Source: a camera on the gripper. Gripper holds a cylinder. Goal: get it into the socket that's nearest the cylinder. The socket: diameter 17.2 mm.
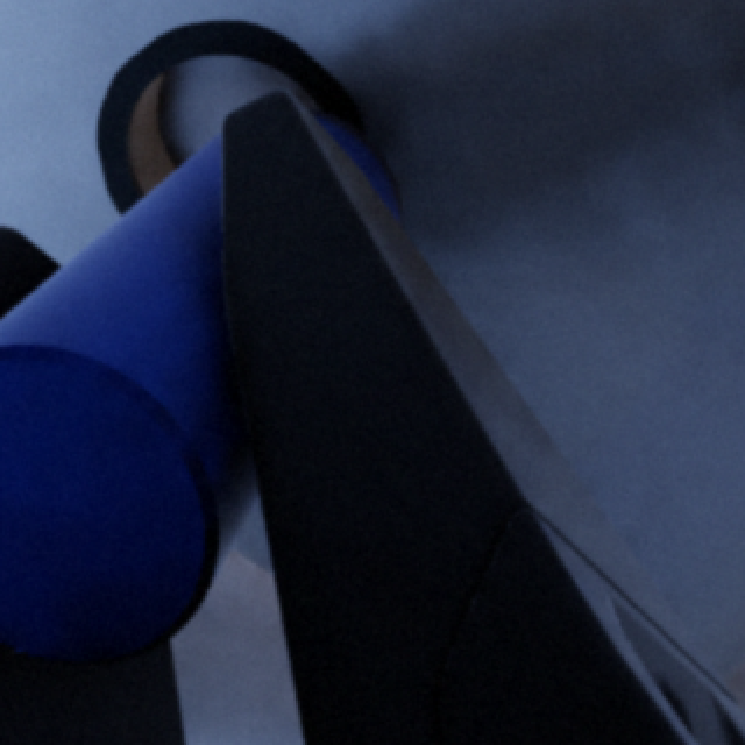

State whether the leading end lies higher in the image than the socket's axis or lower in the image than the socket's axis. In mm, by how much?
Lower, 1.3 mm

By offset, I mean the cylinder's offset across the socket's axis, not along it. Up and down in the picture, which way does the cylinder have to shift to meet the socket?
Up

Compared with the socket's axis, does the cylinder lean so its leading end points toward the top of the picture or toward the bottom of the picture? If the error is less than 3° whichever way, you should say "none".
Down

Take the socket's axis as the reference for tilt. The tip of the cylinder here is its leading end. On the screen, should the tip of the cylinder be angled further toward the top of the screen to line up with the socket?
Yes

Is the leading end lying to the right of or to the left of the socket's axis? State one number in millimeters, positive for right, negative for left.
6.4

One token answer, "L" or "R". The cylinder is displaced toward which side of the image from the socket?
R
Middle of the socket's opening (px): (229, 160)
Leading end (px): (295, 211)
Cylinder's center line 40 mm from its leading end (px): (114, 425)
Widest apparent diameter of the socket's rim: 220 px
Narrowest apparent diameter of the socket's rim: 195 px
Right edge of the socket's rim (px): (339, 176)
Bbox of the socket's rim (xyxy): [125, 55, 339, 258]
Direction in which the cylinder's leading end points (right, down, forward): [0.35, -0.28, 0.89]
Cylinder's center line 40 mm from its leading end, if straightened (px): (113, 522)
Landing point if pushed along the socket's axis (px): (309, 187)
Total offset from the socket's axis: 6.5 mm
